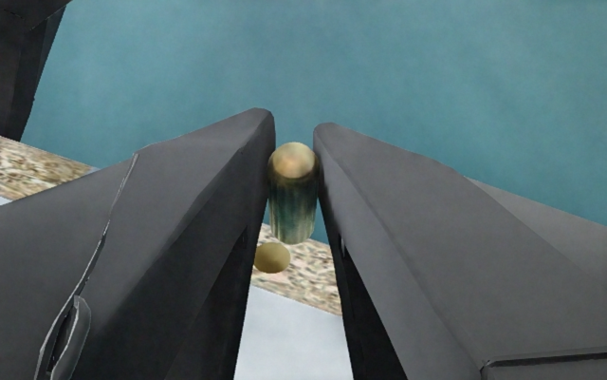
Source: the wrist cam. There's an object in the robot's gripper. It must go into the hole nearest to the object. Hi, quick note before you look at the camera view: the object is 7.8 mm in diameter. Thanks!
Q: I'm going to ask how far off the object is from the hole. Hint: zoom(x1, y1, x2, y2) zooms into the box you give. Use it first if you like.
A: zoom(100, 10, 470, 380)
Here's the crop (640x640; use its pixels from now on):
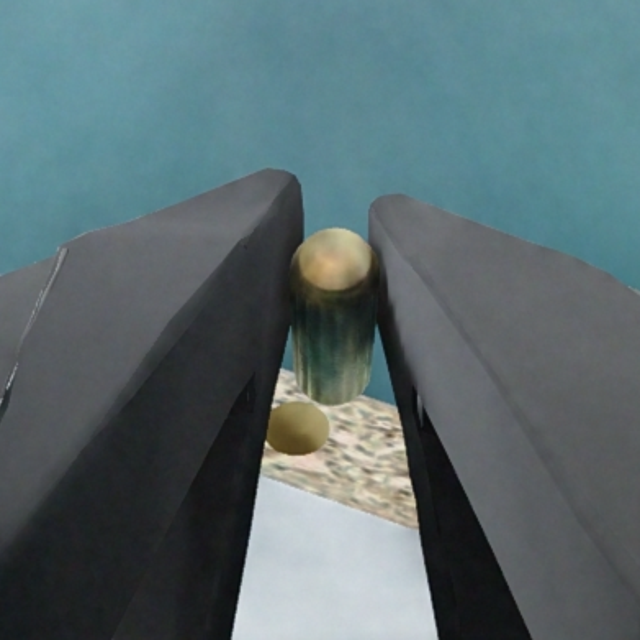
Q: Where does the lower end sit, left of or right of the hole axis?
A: Right
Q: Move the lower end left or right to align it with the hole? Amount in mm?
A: 3.9 mm left
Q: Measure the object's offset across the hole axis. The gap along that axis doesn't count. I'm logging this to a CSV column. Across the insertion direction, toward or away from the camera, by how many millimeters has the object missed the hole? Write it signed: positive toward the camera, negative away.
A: 8.6
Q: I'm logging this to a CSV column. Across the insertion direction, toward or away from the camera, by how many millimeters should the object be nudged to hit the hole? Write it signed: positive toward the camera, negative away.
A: -8.6
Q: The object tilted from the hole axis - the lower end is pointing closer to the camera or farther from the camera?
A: Farther
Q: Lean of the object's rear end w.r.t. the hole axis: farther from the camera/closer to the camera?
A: Closer
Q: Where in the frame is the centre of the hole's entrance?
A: (296, 428)
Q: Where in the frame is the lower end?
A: (332, 378)
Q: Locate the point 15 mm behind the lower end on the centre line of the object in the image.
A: (333, 311)
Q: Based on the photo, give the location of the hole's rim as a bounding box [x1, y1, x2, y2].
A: [261, 402, 329, 456]
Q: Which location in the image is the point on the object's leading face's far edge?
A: (332, 347)
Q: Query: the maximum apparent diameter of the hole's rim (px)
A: 68
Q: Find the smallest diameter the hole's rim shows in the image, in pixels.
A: 54
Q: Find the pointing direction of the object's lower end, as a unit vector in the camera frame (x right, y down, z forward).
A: [-0.02, 0.46, 0.89]
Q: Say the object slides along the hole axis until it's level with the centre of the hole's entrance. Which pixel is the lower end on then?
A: (329, 489)
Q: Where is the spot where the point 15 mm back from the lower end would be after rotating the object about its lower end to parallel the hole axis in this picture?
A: (335, 275)
